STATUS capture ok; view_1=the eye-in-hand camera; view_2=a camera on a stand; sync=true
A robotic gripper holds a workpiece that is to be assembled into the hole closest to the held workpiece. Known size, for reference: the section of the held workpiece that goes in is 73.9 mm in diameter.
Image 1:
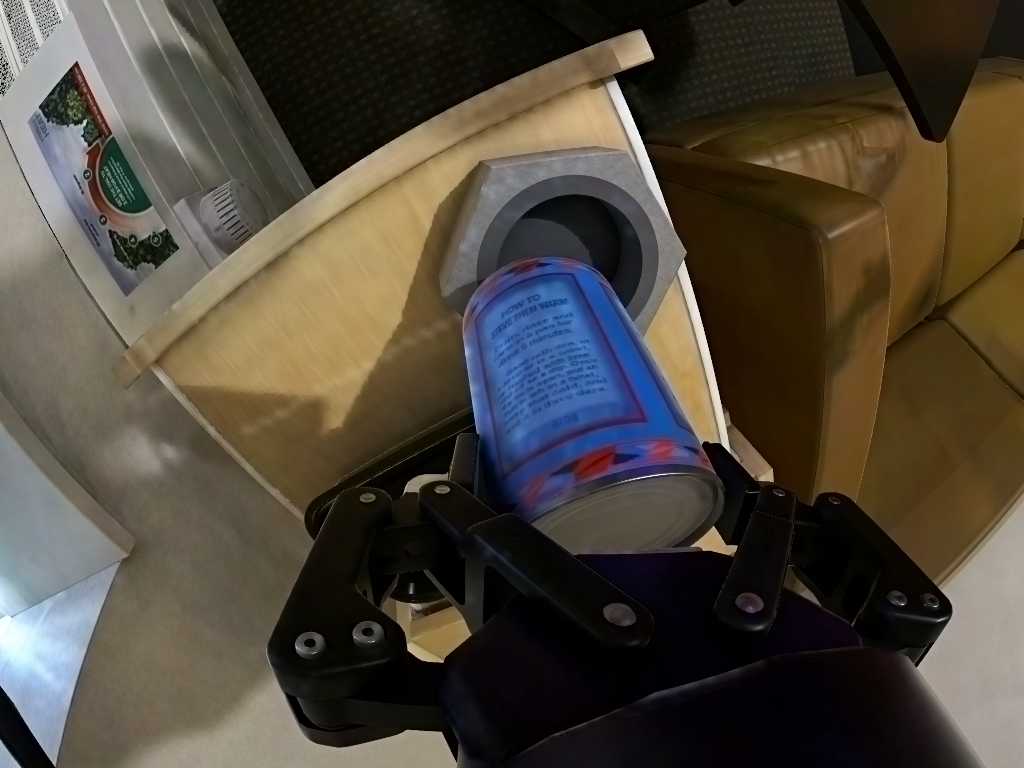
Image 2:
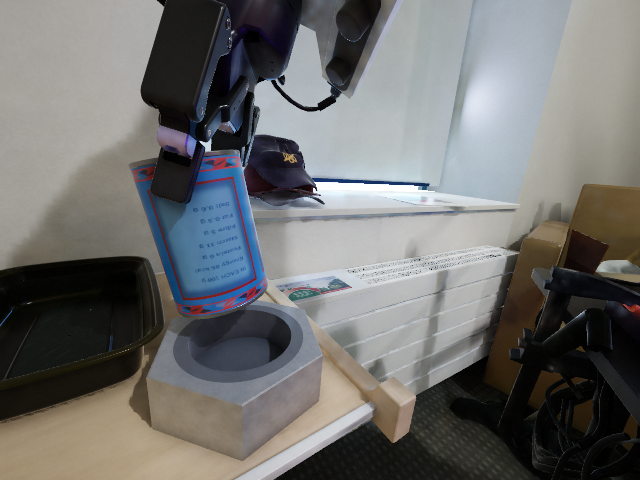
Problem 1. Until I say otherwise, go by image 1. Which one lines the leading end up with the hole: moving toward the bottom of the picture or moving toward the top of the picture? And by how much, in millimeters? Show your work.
Leading end at (540, 323), hole at (572, 270)
Gap along the axis ≈ 24.8 mm
Pushed straight in, it lands at (529, 304)
Its miss has a component of 31.5 px toward the bottom of the picture
Scale that way ≈ 1.82 px/mm
Offset = 31.5 / 1.82 = 17.3 mm
So: 17.3 mm up

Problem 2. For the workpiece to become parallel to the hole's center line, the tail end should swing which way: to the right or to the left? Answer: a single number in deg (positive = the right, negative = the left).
1

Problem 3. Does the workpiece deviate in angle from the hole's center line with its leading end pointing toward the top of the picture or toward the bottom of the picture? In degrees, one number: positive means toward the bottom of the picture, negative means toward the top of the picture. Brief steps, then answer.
Leading end at (540, 323)
50 mm back along its center line: (567, 399)
If it were straight, that would be at (572, 376)
The difference has a component of 24.3 px toward the bottom of the picture
At about 2.22 px/mm, that's 24.3 / 2.22 = 10.9 mm
Its tail end leans asin(10.9 / 50) = 13° that way, so its leading end points toward the top of the picture
So: -13
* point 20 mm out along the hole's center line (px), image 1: (585, 283)
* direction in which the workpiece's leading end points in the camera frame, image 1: [-0.17, -0.69, 0.70]
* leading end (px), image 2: (224, 294)
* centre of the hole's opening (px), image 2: (242, 335)
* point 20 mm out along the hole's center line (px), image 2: (242, 313)
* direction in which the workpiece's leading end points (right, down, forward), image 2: [0.15, 0.95, 0.28]
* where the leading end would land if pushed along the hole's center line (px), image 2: (225, 320)
